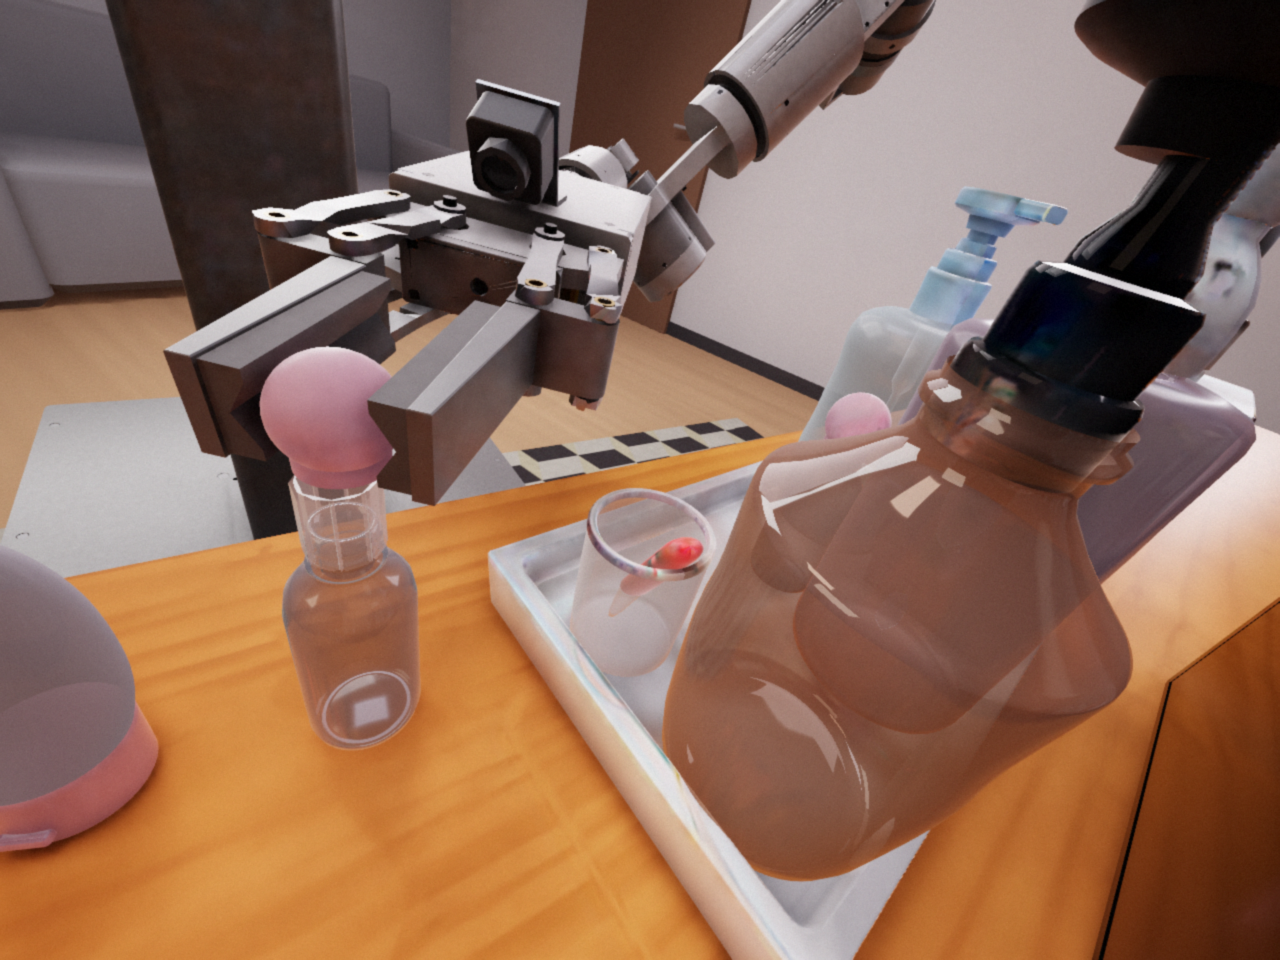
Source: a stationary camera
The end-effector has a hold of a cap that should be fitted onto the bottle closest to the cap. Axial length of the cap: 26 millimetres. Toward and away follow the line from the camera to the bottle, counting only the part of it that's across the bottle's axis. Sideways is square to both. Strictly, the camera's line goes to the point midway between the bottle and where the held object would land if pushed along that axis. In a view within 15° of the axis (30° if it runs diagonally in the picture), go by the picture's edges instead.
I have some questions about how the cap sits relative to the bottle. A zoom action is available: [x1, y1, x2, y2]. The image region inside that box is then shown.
[220, 320, 460, 560]
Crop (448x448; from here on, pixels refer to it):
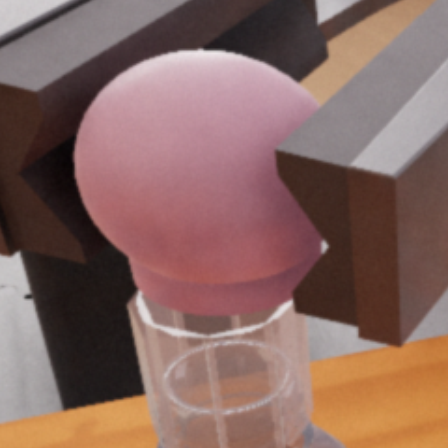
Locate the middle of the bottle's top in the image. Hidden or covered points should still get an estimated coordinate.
(218, 295)
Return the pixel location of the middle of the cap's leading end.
(231, 266)
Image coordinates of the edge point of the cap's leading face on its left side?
(132, 274)
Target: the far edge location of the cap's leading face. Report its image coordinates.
(225, 221)
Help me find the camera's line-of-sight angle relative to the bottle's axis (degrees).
55
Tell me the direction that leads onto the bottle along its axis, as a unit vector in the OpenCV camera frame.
[-0.22, 0.81, 0.55]
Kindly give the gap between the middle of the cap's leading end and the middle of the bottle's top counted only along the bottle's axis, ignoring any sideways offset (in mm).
6
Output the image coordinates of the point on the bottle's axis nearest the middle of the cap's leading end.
(212, 253)
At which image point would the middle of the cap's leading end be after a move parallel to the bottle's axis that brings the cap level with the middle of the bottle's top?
(236, 308)
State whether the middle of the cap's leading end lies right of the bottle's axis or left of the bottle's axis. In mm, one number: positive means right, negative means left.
2
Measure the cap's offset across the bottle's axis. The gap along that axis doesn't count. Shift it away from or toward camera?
Away
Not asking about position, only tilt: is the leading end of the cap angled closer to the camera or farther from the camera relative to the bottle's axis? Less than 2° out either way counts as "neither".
neither
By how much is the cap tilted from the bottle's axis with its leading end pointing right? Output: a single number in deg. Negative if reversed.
0
